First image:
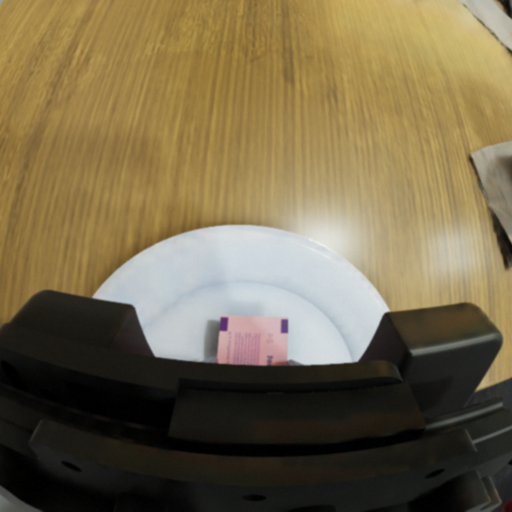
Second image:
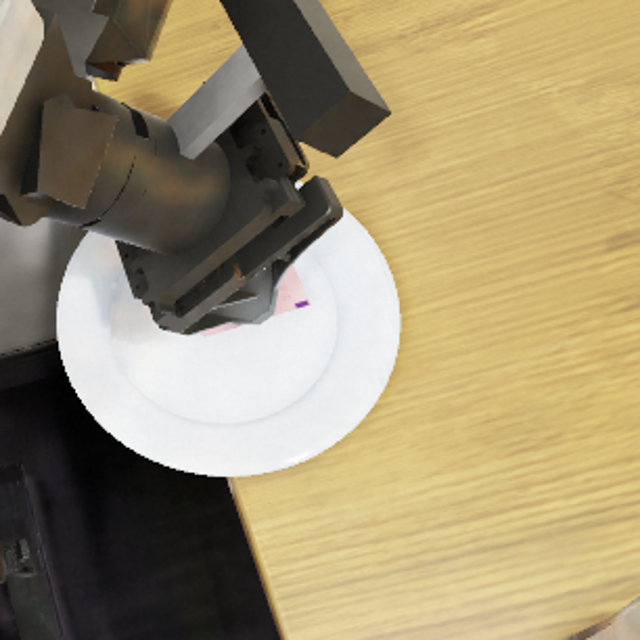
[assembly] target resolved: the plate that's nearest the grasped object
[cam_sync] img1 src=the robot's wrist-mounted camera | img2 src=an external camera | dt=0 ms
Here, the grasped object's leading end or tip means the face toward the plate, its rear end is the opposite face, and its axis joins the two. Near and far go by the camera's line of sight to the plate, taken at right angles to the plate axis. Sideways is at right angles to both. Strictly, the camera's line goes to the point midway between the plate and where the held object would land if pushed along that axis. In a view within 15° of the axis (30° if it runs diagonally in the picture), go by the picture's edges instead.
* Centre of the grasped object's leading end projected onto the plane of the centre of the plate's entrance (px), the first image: (249, 372)
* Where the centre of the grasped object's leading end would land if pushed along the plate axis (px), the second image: (245, 303)
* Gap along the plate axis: 7.8 mm
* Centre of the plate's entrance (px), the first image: (247, 399)
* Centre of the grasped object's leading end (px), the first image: (251, 375)
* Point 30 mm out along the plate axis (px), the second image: (219, 290)
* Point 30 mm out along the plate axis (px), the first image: (258, 416)
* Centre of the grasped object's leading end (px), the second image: (246, 298)
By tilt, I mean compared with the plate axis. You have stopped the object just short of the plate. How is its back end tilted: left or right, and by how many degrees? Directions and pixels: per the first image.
Left, 8°
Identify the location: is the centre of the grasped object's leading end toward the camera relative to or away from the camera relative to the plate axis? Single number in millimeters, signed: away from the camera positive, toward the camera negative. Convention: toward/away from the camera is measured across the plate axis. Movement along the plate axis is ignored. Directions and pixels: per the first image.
-12.0
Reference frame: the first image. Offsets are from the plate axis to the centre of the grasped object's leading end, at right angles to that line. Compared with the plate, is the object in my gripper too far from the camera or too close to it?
It's too close to the camera.
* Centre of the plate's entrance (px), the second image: (220, 309)
